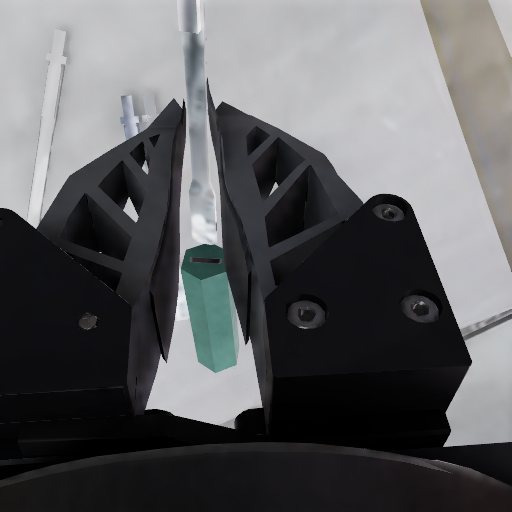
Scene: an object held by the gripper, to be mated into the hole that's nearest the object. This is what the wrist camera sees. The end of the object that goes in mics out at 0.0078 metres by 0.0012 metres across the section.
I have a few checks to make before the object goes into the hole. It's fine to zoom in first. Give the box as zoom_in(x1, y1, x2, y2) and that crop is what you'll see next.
zoom_in(130, 170, 280, 320)
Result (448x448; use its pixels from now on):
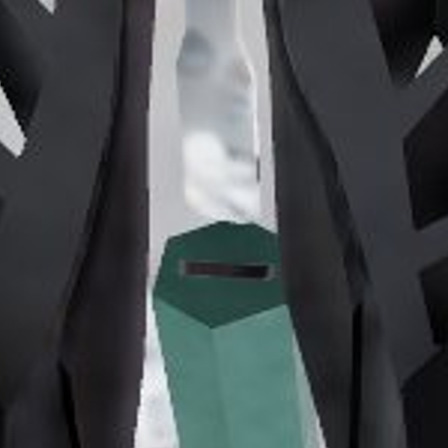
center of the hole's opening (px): (226, 270)
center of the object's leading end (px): (222, 217)
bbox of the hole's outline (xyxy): [184, 260, 268, 279]
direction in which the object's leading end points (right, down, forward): [-0.02, 0.70, 0.71]
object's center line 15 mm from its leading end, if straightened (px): (207, 107)
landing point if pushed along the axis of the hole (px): (225, 238)
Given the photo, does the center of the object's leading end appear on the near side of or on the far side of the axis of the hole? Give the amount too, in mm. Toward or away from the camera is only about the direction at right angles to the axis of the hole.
far side, 4.4 mm
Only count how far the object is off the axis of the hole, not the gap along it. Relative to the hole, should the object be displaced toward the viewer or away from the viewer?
Toward the viewer
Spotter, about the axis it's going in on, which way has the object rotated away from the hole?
Clockwise
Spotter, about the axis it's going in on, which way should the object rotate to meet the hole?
Counterclockwise
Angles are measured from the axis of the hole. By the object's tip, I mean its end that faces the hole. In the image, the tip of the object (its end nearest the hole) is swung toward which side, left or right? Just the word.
left
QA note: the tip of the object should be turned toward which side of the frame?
Right
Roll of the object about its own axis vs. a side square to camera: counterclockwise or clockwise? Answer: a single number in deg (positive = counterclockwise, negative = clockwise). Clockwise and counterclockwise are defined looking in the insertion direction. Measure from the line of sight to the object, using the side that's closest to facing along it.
-21.8
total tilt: 3.5 degrees
